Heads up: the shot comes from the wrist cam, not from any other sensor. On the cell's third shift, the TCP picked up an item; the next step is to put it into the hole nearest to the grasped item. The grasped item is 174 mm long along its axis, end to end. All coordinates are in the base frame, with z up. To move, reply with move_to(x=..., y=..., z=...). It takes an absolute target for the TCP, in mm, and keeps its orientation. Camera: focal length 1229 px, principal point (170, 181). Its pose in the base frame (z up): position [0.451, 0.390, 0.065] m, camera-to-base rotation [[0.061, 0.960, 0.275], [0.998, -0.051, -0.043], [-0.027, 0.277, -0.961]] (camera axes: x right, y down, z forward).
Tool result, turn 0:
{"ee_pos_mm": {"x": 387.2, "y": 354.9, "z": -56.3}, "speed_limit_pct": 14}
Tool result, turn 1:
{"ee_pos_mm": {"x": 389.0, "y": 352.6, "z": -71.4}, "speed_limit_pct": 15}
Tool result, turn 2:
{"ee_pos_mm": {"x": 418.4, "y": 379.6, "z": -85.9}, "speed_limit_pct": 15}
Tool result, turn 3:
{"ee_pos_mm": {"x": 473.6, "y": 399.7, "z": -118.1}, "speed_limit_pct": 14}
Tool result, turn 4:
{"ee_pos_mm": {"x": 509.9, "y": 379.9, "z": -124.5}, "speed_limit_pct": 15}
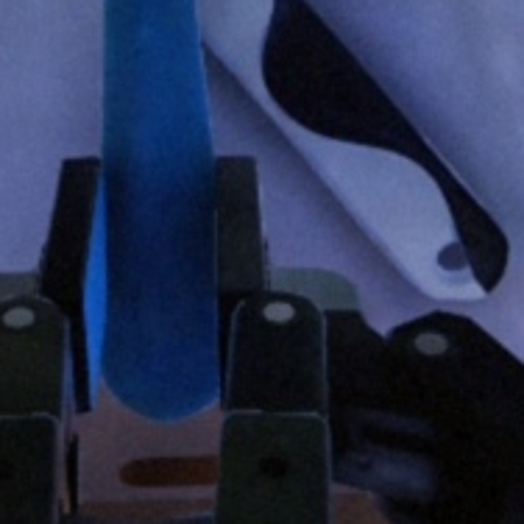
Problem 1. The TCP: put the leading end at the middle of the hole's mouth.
move_to(x=519.1, y=383.1, z=-124.0)
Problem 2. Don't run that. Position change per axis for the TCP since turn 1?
{"x": 120.9, "y": 27.3, "z": -53.1}
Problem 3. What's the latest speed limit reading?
15%
